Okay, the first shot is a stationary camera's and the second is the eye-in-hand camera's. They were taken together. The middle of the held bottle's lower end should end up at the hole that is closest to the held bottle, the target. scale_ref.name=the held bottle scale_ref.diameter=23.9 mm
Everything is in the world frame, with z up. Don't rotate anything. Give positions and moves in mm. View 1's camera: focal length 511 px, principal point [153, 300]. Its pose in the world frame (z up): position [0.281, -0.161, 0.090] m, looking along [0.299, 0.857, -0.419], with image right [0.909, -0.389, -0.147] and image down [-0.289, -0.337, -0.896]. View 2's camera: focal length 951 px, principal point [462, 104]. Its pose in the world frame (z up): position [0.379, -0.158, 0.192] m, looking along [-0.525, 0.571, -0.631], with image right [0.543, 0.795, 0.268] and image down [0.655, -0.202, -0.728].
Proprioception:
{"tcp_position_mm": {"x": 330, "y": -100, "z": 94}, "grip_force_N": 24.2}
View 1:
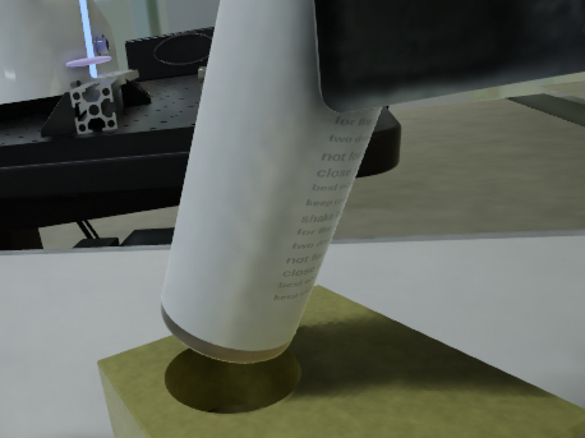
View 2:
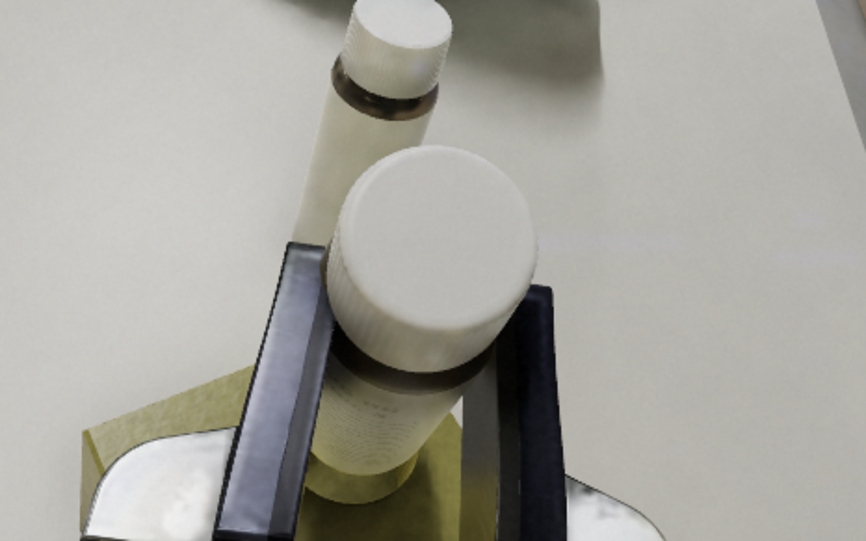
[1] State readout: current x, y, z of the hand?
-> {"x": 330, "y": -100, "z": 94}
